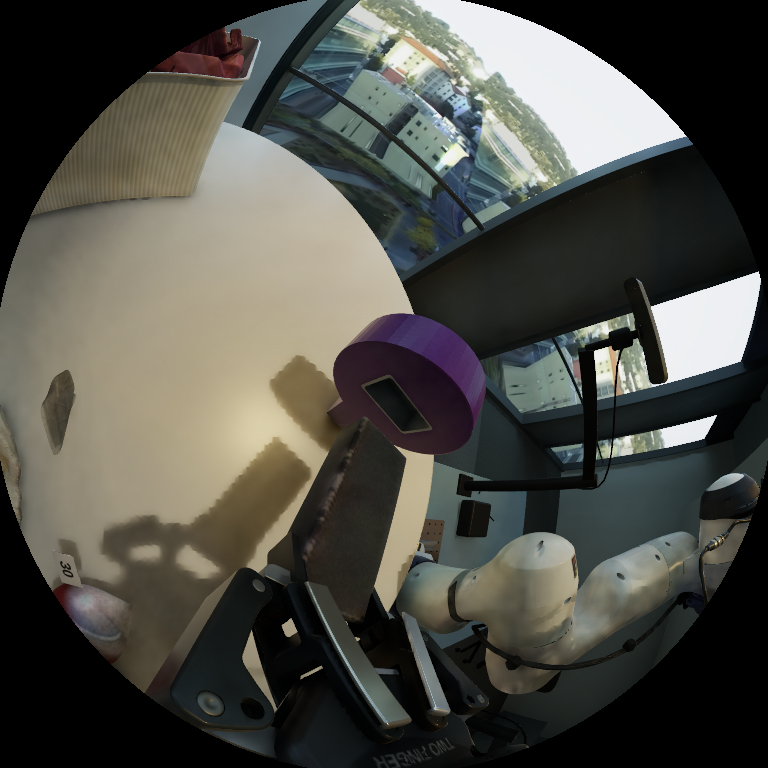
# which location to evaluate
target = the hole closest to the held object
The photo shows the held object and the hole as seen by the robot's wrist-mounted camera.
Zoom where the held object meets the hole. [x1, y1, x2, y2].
[210, 290, 560, 640]
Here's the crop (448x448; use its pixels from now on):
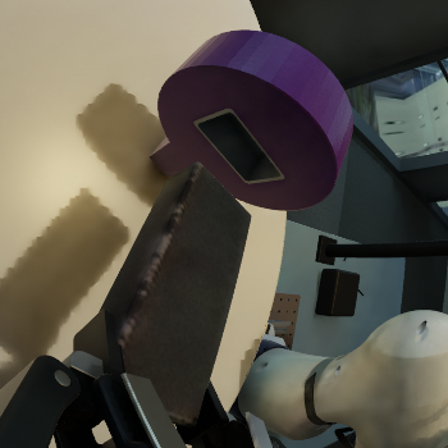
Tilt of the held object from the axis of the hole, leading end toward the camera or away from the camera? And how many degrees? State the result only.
18° away
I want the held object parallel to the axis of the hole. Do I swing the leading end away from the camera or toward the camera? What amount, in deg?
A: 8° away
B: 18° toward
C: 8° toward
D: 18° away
B
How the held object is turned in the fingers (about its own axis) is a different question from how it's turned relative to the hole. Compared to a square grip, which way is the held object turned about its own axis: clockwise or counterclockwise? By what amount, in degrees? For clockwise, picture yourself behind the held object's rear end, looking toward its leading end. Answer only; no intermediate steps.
2° counterclockwise
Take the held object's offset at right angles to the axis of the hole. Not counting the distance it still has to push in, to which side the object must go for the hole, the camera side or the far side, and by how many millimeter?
To the camera side, 2.8 mm.
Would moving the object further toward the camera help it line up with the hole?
Yes
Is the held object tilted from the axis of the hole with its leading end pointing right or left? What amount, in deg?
9° left
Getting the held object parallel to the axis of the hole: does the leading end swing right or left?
right
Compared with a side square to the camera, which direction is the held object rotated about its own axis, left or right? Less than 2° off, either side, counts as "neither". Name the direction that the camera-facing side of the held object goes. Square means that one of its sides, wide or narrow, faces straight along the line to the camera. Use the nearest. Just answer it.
right
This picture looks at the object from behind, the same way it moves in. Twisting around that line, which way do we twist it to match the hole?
Clockwise.
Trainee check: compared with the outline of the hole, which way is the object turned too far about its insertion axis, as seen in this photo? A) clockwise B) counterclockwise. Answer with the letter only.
B
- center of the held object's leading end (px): [210, 196]
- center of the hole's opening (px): [239, 150]
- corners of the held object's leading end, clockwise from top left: [166, 177], [199, 159], [254, 213], [220, 227]
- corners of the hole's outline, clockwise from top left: [195, 124], [231, 111], [283, 176], [245, 181]
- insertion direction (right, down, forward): [0.47, -0.65, 0.60]
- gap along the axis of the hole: 36.8 mm
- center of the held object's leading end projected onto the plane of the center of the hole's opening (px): [238, 152]
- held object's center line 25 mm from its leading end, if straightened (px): [188, 229]
